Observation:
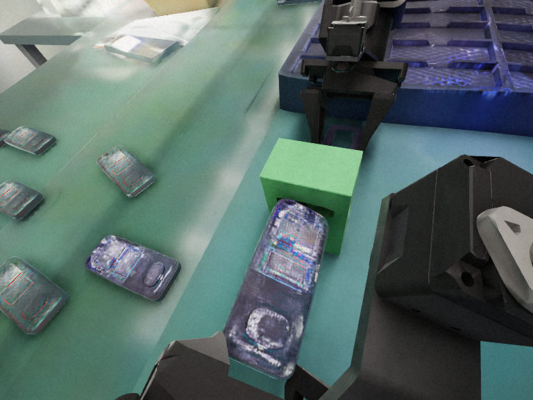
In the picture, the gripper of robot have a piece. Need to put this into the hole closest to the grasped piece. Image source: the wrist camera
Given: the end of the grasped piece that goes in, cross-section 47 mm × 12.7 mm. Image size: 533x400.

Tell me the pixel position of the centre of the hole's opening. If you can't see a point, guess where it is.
(304, 207)
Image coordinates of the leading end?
(304, 208)
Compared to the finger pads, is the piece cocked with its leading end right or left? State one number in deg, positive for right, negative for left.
1
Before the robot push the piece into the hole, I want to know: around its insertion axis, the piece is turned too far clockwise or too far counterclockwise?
Too far clockwise
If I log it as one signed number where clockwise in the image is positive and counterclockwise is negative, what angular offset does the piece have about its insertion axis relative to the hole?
26°
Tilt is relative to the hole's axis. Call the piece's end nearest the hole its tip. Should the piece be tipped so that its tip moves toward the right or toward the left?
Its tip should move toward the right.
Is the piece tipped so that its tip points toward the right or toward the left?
Its tip points toward the left.
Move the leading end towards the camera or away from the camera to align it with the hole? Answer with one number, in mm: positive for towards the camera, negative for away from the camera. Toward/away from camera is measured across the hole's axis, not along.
-0.5
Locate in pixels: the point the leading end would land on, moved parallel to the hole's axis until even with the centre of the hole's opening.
(304, 207)
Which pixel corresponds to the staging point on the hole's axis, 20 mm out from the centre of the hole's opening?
(297, 228)
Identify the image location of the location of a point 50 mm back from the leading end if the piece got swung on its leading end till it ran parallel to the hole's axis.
(283, 264)
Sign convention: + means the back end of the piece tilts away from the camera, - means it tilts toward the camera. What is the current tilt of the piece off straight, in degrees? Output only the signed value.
-6
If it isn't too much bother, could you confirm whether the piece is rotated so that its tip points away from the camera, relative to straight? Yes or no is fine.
Yes
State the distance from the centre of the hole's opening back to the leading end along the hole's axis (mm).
1.6 mm
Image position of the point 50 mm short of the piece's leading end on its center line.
(286, 263)
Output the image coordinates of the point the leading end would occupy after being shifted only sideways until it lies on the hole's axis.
(303, 209)
